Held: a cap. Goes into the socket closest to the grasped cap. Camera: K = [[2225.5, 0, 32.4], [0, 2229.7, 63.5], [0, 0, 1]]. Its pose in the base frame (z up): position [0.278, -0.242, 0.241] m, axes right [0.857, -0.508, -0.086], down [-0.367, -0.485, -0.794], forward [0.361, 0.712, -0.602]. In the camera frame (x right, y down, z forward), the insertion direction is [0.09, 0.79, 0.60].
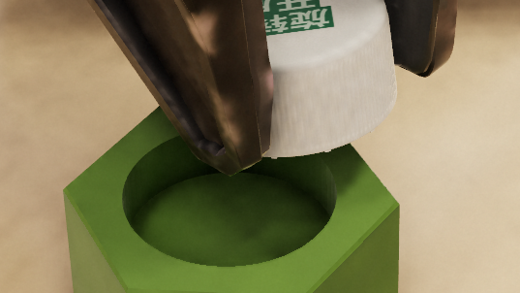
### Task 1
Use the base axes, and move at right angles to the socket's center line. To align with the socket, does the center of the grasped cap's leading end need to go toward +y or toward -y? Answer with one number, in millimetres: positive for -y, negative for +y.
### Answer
+2
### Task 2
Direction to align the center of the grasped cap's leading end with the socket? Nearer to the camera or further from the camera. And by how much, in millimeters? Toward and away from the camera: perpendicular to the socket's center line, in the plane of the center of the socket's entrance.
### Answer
nearer, 9 mm
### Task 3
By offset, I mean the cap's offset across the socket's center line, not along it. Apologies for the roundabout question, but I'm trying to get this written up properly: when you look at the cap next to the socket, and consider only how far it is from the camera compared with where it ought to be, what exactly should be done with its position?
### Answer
Move it closer to the camera
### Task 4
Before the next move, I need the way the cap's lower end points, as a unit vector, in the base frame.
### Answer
[0.01, -0.15, -0.99]
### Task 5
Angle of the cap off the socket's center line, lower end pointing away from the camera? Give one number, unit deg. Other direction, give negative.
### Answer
-7
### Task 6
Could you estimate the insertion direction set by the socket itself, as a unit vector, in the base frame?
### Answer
[0.00, 0.00, -1.00]
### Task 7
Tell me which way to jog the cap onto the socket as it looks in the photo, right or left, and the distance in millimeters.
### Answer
Left, 10 millimeters
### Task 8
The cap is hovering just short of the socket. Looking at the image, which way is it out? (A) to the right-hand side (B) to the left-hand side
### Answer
A
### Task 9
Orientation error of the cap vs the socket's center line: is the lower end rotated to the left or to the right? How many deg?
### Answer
right, 5°
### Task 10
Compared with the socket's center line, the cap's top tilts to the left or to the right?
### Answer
left
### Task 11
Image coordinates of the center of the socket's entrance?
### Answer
[228, 193]
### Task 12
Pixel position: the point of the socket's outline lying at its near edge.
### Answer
[229, 266]
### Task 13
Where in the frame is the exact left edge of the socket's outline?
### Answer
[122, 196]
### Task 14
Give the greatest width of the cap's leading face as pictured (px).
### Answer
206 px
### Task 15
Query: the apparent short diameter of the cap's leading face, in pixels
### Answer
106 px
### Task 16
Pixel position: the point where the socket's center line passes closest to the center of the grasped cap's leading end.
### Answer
[226, 143]
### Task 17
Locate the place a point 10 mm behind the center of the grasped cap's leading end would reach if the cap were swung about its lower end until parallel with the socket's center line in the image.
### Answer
[293, 48]
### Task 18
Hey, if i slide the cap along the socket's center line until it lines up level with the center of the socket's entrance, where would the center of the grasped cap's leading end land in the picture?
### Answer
[295, 153]
